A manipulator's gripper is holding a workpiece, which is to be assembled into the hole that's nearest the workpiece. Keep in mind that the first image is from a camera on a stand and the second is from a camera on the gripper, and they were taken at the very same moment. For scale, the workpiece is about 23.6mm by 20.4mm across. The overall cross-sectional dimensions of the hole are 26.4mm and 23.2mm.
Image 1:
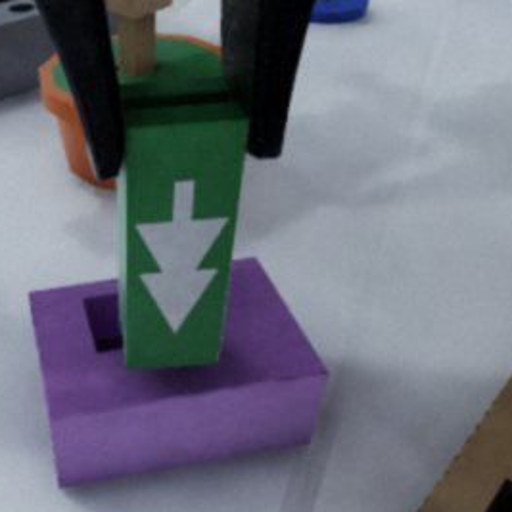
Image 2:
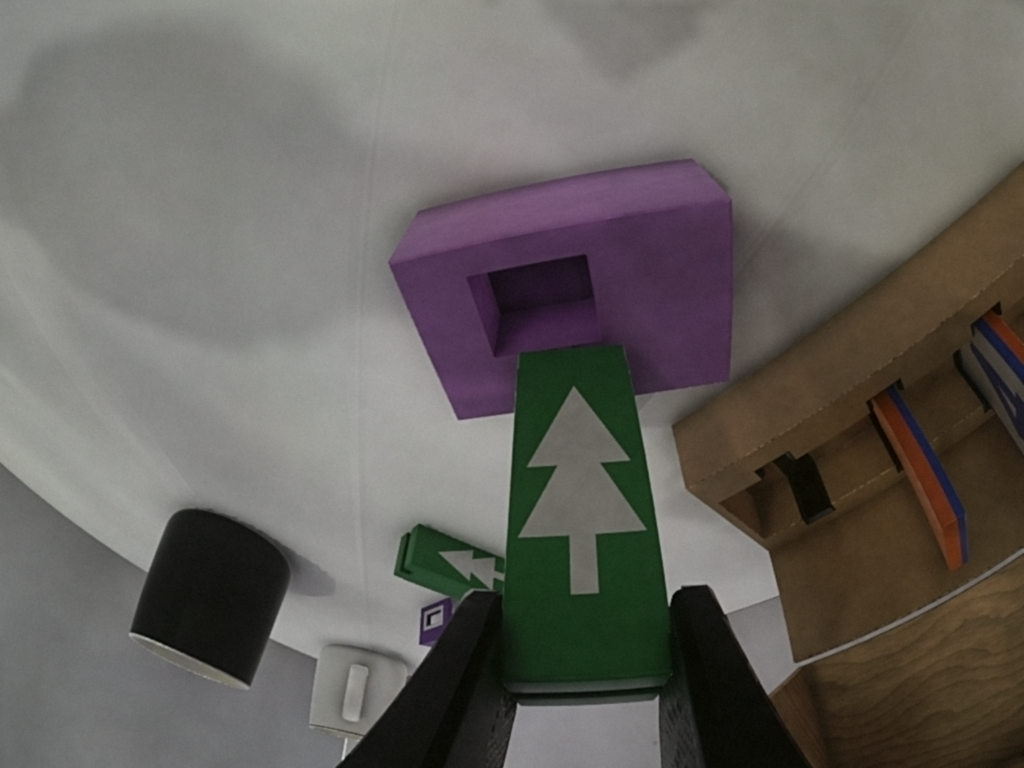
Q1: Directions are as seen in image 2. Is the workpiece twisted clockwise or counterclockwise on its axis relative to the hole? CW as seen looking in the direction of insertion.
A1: Clockwise

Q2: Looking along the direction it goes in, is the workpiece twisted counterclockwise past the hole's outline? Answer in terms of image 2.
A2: No.

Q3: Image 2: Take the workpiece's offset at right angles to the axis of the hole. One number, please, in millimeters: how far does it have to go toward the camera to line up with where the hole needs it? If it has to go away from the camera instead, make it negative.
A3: +15.8 mm

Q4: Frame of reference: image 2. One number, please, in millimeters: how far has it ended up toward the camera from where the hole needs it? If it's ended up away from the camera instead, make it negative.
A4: -15.8 mm

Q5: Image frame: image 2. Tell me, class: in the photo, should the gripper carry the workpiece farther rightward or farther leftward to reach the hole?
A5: It should carry it farther leftward.

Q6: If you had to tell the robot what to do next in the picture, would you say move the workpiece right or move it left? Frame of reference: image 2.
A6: I'd say move it left.

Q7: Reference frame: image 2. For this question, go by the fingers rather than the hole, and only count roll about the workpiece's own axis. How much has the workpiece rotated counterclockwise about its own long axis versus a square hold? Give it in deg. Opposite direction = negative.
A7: -1

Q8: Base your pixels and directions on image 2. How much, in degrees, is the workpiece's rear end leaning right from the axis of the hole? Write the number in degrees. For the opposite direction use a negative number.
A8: 1
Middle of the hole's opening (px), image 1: [133, 317]
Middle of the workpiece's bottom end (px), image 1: [166, 340]
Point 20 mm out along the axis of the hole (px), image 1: [132, 265]
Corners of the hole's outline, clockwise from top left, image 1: [82, 298], [165, 285], [188, 337], [96, 353]
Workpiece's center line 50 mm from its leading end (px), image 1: [174, 183]
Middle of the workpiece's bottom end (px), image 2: [573, 380]
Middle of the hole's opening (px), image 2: [536, 309]
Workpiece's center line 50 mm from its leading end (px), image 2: [584, 579]
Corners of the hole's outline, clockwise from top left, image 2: [465, 276], [586, 253], [601, 340], [494, 358]
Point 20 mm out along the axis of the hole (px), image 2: [535, 366]
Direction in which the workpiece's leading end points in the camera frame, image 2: [0.05, -0.67, 0.74]
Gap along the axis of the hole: 6.5 mm
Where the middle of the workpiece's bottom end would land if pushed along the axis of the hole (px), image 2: [572, 363]
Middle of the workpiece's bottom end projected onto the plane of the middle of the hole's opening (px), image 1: [165, 356]
